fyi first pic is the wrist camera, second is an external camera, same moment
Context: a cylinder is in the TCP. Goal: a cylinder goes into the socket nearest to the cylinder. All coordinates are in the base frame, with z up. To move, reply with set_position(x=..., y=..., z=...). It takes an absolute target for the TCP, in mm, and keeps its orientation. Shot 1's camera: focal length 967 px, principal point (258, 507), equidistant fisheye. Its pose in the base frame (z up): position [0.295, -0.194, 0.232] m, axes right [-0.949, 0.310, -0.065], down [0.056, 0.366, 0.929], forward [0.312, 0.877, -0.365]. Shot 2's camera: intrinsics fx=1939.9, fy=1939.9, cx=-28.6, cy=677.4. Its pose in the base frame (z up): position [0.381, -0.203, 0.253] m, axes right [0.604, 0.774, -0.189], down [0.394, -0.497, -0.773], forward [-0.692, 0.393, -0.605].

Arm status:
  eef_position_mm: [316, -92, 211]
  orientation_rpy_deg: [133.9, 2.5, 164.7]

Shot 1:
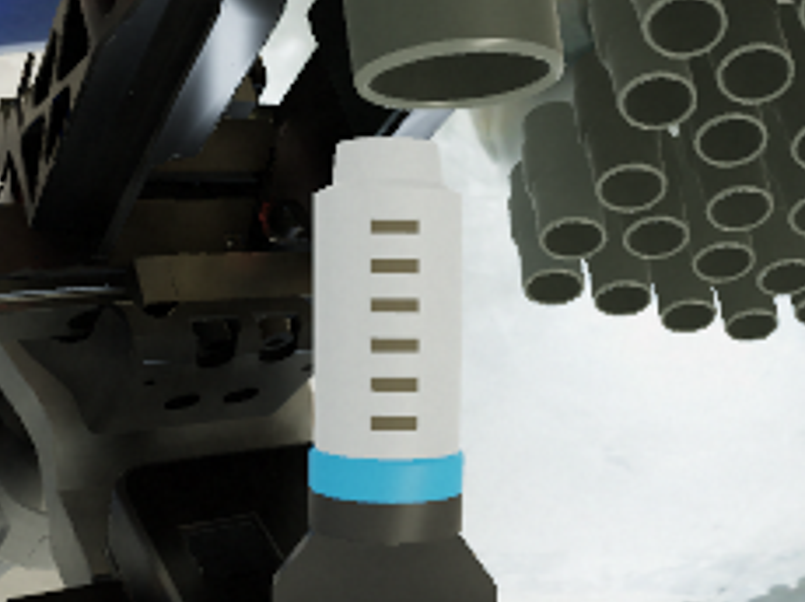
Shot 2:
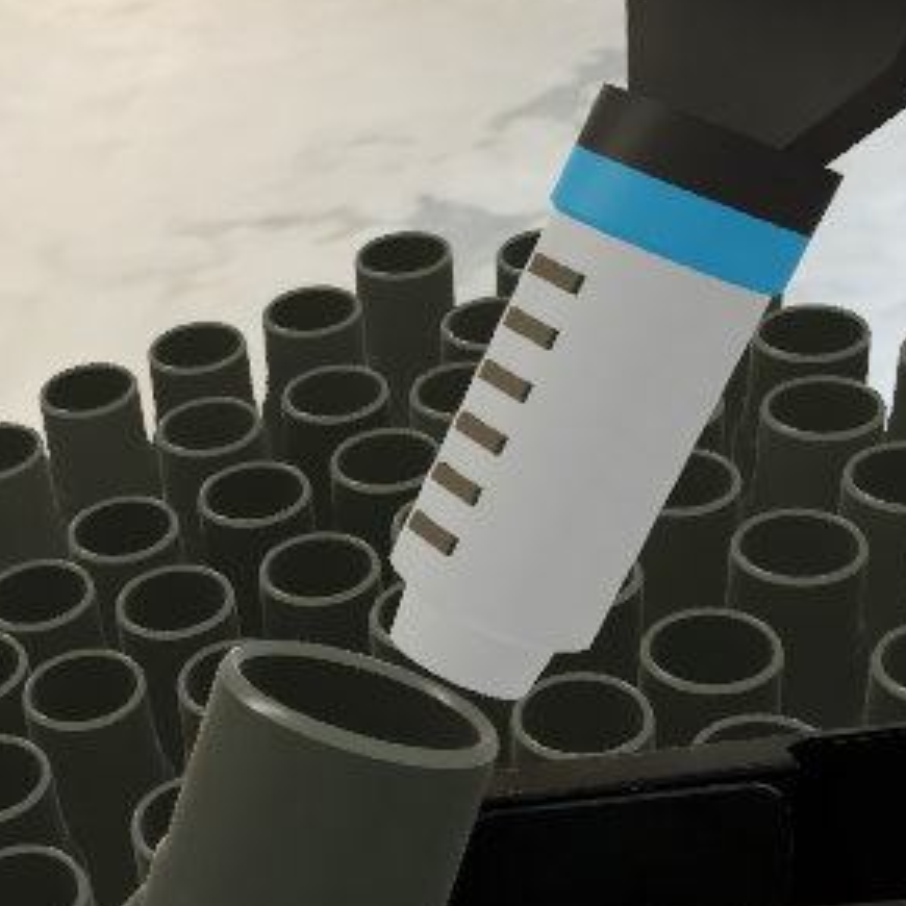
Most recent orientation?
[133.9, 2.5, 164.7]

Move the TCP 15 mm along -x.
set_position(x=301, y=-92, z=211)
